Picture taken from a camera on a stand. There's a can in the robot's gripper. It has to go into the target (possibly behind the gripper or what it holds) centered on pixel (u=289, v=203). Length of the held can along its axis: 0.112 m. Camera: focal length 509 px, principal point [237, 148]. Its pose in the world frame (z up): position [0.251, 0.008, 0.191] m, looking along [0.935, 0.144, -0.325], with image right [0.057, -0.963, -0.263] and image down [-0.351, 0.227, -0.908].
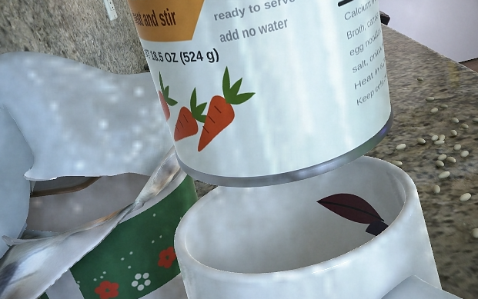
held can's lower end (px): [281, 129]
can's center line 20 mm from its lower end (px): [269, 75]
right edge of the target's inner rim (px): [401, 176]
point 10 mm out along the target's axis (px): [283, 179]
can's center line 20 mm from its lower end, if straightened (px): [267, 74]
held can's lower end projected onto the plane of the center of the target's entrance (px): [299, 200]
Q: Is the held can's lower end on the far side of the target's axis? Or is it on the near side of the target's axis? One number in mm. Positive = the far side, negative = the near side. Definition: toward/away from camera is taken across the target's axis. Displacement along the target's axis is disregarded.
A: 0.4
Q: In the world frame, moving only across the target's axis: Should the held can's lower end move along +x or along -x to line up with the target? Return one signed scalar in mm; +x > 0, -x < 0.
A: -0.6
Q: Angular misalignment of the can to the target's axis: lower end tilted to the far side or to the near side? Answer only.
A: far side
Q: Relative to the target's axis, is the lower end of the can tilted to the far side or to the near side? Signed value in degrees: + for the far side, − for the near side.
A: 5.7
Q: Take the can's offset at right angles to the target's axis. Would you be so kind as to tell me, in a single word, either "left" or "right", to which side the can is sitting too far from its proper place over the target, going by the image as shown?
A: right
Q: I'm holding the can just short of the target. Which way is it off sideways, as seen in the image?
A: Right.
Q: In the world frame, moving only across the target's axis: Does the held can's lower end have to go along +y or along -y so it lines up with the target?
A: +y
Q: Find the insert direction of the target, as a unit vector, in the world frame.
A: [0.00, 0.00, -1.00]
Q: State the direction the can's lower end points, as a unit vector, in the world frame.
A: [0.10, 0.03, -0.99]
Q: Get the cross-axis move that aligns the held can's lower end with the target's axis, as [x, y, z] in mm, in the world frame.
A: [-0.6, 3.9, 0.0]
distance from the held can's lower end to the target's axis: 3.9 mm
